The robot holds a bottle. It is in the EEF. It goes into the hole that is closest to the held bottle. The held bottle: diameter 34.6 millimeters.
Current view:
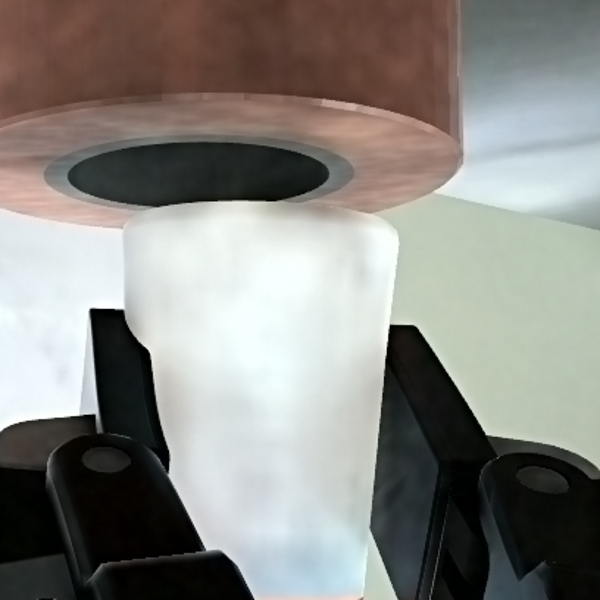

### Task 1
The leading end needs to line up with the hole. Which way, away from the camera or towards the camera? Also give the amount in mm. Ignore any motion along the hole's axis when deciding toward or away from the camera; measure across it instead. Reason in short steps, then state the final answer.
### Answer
Leading end at (258, 221), hole at (196, 178)
Gap along the axis ≈ 8.0 mm
Pushed straight in, it lands at (258, 159)
Its miss has a component of 18.0 px towards the camera
Scale that way ≈ 1.98 px/mm
Offset = 18.0 / 1.98 = 9.1 mm
So: 9.1 mm away
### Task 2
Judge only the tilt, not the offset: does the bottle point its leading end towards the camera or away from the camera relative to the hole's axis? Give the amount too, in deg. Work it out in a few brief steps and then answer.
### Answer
If it were straight, the bottle would be seen about 77° from end-on
It's seen about 81° from end-on
Its tail end leans 81 - 77 = 4° away from the camera, so its leading end points towards the camera
So: 4 degrees towards
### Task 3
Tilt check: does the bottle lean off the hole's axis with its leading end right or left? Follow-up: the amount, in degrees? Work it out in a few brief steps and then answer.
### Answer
Leading end at (258, 221)
30 mm back along its center line: (248, 457)
If it were straight, that would be at (259, 457)
The difference has a component of 9.8 px left
At about 8.11 px/mm, that's 9.8 / 8.11 = 1.2 mm
Its tail end leans asin(1.2 / 30) = 2° that way, so its leading end points right
So: 2 degrees right
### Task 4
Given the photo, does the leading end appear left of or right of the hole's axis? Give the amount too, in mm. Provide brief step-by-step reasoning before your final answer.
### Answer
Leading end at (258, 221), hole at (196, 178)
Gap along the axis ≈ 8.0 mm
Pushed straight in, it lands at (258, 159)
Its miss has a component of 61.7 px right
Scale that way ≈ 7.65 px/mm
Offset = 61.7 / 7.65 = 8.1 mm
So: 8.1 mm right
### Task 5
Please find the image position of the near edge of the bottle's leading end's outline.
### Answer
(262, 197)
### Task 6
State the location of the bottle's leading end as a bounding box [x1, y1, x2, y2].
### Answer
[125, 197, 397, 240]
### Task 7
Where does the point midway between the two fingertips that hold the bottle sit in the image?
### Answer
(238, 382)
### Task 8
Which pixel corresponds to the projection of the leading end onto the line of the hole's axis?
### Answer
(196, 236)
